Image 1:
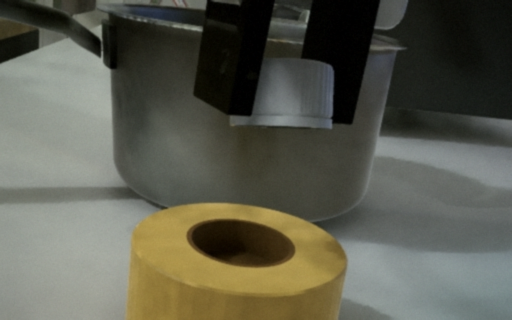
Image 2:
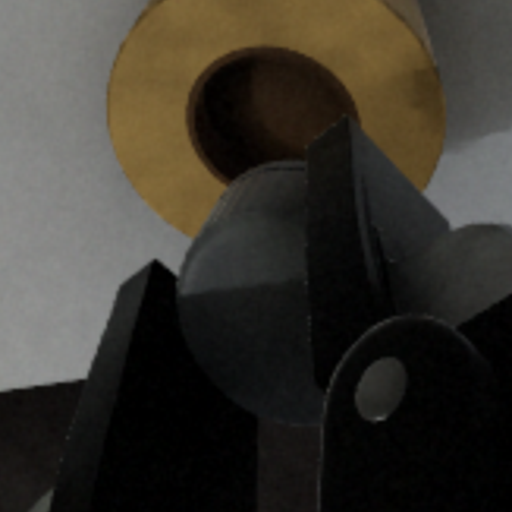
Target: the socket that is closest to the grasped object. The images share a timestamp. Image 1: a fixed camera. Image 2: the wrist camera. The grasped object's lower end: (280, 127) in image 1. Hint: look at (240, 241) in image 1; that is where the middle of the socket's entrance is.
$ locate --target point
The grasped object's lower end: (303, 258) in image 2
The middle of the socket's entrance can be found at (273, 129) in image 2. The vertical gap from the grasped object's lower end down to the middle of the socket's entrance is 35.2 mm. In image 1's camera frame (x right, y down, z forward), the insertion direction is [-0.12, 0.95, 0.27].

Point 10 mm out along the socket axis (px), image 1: (244, 208)
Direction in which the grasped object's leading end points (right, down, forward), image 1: [-0.04, 1.00, 0.03]
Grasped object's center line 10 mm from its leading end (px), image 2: (291, 294)
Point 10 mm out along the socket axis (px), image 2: (269, 158)
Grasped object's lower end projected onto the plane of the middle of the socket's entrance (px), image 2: (310, 131)
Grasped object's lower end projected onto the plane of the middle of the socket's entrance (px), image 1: (263, 245)

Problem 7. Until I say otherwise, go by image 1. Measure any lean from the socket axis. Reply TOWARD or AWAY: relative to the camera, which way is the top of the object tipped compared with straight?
AWAY

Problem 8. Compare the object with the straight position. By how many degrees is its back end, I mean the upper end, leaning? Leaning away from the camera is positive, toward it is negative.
+14°

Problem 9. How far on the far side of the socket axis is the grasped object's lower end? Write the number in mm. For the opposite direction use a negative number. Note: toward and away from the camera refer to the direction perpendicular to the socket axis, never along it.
-1.2

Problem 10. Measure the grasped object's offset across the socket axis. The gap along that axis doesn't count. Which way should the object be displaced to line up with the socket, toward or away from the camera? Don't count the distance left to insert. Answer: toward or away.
away

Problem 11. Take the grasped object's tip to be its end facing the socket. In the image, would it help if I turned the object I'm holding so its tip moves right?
No

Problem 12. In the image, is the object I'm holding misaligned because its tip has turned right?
Yes

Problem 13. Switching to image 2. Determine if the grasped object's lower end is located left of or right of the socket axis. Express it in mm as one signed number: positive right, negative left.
+6.8
